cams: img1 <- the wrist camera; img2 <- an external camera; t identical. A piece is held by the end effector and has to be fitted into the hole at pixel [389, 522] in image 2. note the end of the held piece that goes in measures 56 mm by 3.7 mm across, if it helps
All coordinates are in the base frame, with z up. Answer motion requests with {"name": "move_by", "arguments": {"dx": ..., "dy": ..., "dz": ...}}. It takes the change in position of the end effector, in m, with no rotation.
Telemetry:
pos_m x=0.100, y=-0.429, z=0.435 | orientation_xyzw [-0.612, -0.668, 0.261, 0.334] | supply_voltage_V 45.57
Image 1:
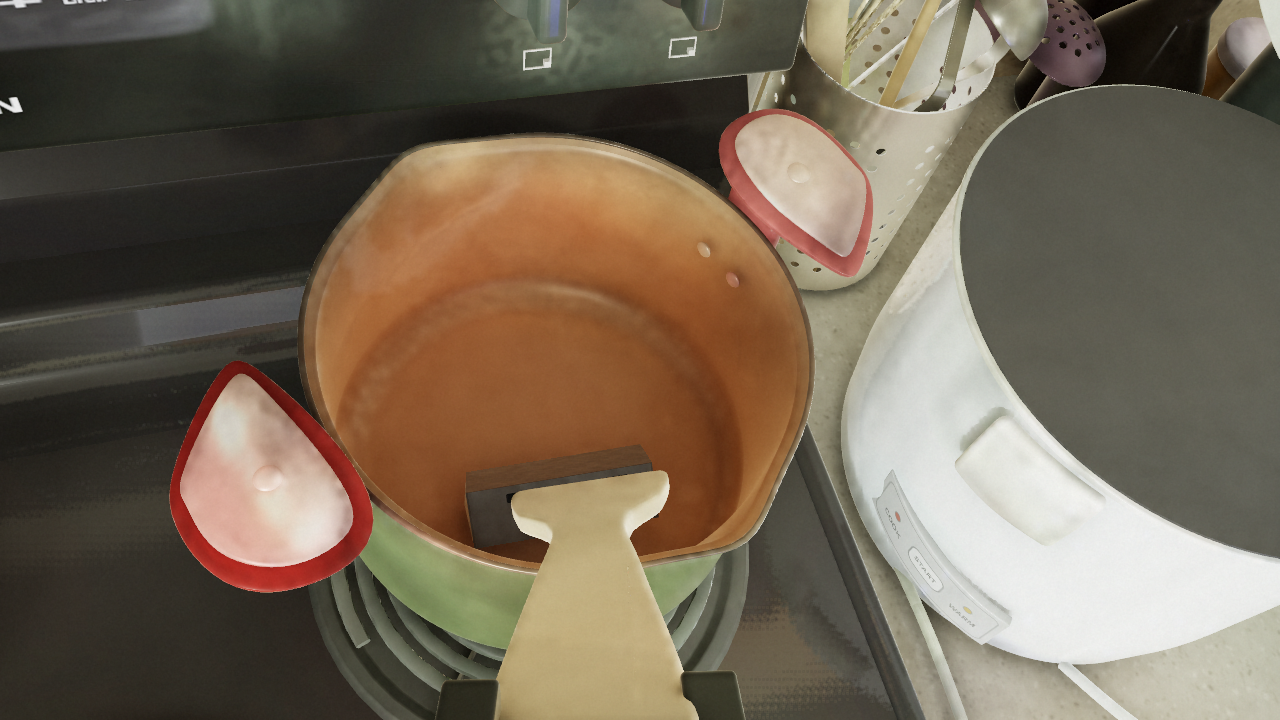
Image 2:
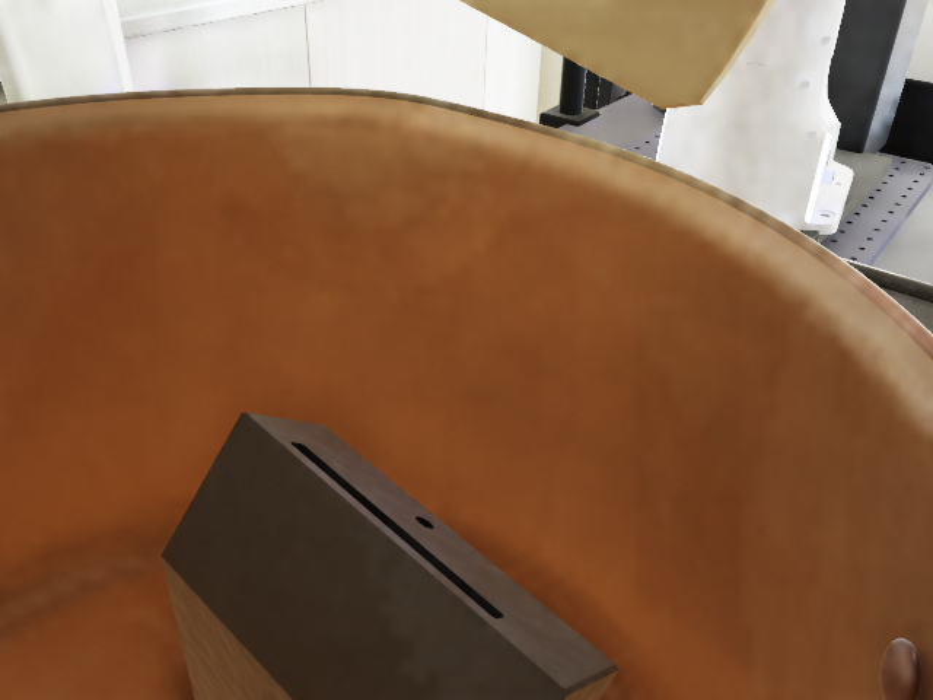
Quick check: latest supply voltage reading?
45.57 V

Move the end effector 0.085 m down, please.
{"name": "move_by", "arguments": {"dx": 0.000, "dy": 0.000, "dz": -0.085}}
